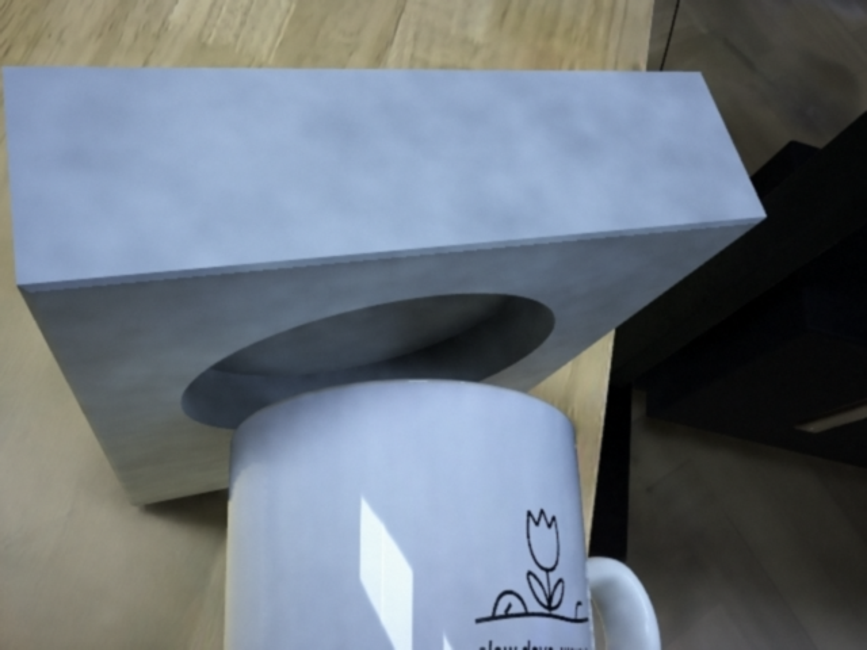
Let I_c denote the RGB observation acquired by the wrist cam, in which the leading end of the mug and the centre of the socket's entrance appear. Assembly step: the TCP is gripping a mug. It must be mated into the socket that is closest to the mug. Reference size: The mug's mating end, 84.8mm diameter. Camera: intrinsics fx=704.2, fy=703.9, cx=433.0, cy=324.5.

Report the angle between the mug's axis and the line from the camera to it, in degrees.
71

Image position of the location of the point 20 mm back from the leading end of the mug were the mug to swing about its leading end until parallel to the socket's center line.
(424,526)

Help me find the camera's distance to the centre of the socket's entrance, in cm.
16.5 cm

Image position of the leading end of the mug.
(404,446)

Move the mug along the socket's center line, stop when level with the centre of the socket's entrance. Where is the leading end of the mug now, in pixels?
(391,390)

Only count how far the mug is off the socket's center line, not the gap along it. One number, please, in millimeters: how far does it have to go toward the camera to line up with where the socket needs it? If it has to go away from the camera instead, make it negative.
+19.5 mm

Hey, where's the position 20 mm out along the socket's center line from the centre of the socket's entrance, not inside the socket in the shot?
(395,457)

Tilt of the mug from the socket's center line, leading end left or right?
right

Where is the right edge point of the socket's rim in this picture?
(552,330)

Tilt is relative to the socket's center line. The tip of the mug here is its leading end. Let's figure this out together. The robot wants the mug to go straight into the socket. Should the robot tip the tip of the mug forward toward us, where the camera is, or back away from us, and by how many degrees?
Forward toward us, 10 degrees.

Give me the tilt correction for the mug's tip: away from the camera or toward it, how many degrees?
Toward the camera, 10°

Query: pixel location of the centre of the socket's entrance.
(376,373)

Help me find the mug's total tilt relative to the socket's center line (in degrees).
15
